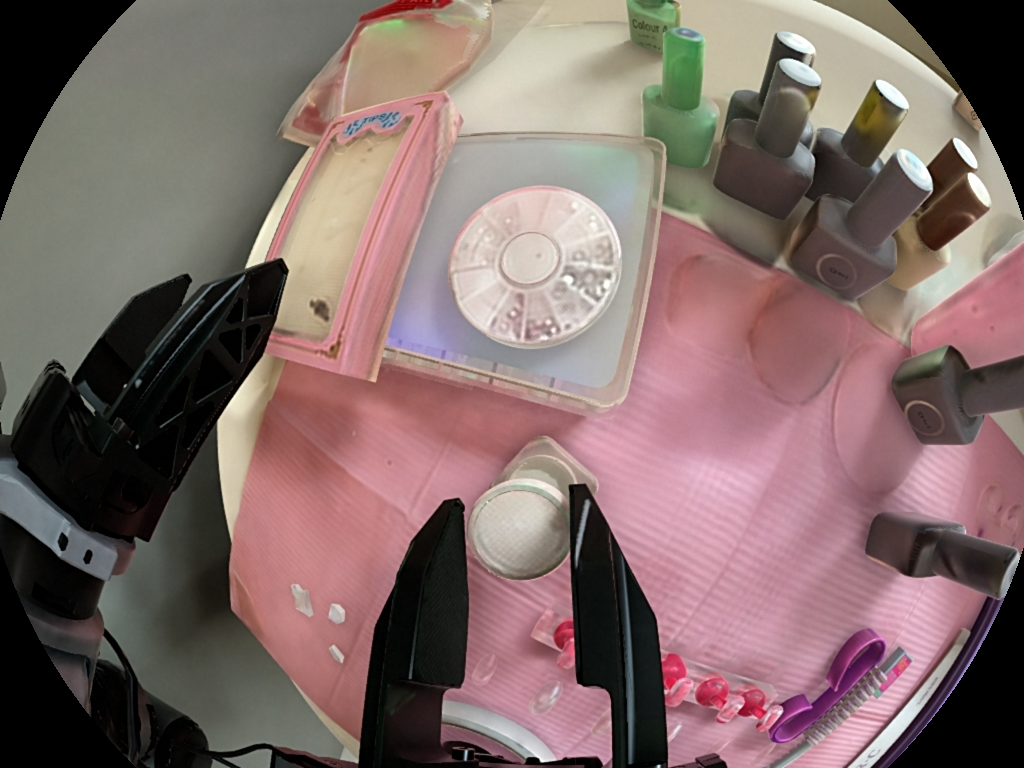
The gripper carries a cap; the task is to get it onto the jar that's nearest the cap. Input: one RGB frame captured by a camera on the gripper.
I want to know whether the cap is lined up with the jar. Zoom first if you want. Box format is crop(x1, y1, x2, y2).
crop(440, 440, 670, 670)
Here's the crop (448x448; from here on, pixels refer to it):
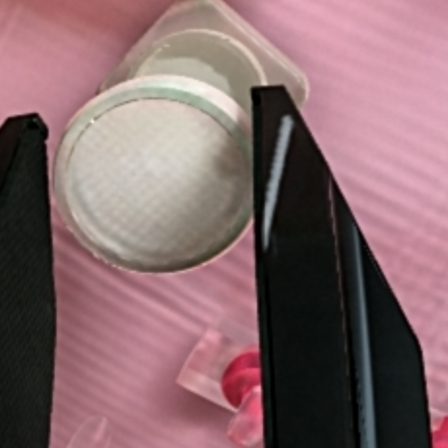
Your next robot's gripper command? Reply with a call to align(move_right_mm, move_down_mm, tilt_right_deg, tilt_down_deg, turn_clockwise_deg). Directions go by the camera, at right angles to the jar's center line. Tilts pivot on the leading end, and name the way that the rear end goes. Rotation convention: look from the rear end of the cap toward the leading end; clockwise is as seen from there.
align(0.3, -8.0, -5, -2, 0)
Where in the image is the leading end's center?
(161, 171)
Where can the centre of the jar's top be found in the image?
(191, 101)
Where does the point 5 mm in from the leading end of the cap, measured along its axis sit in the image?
(156, 181)
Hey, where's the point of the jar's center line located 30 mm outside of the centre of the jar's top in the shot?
(143, 134)
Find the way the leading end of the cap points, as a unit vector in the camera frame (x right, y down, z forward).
[0.19, 0.09, 0.98]
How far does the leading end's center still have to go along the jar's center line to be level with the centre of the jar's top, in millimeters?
Unclear from nearly end-on: about 16 to 30 mm. A side view would help.
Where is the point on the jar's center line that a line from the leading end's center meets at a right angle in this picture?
(164, 120)
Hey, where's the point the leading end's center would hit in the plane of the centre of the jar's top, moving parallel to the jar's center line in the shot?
(189, 145)
